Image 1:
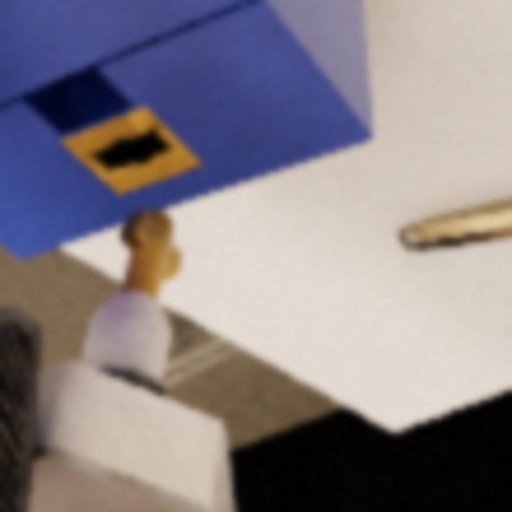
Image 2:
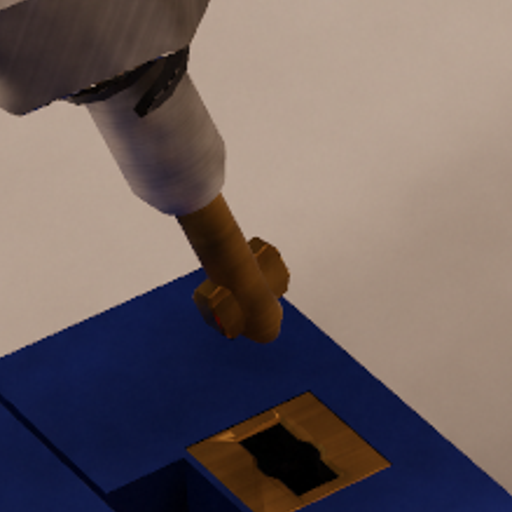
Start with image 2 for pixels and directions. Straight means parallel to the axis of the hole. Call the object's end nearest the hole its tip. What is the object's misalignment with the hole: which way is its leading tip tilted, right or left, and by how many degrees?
Right, 18 degrees

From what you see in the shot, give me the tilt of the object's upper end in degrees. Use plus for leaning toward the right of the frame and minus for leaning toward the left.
-18°

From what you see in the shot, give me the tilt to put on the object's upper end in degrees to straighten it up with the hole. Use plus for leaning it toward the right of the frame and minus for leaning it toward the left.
18°

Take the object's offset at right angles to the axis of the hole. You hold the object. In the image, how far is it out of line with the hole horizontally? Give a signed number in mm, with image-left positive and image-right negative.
+1.2 mm

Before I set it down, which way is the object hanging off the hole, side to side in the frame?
Left

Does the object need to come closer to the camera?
Yes.

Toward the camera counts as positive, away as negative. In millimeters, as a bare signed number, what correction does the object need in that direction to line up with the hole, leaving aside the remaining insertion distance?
5.3

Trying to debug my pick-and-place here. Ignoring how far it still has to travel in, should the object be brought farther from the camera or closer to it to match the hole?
Closer

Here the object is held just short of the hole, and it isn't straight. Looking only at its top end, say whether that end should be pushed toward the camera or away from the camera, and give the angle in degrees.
Away from the camera, 5°

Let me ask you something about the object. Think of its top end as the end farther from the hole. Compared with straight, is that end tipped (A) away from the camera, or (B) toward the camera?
B

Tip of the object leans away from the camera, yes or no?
Yes
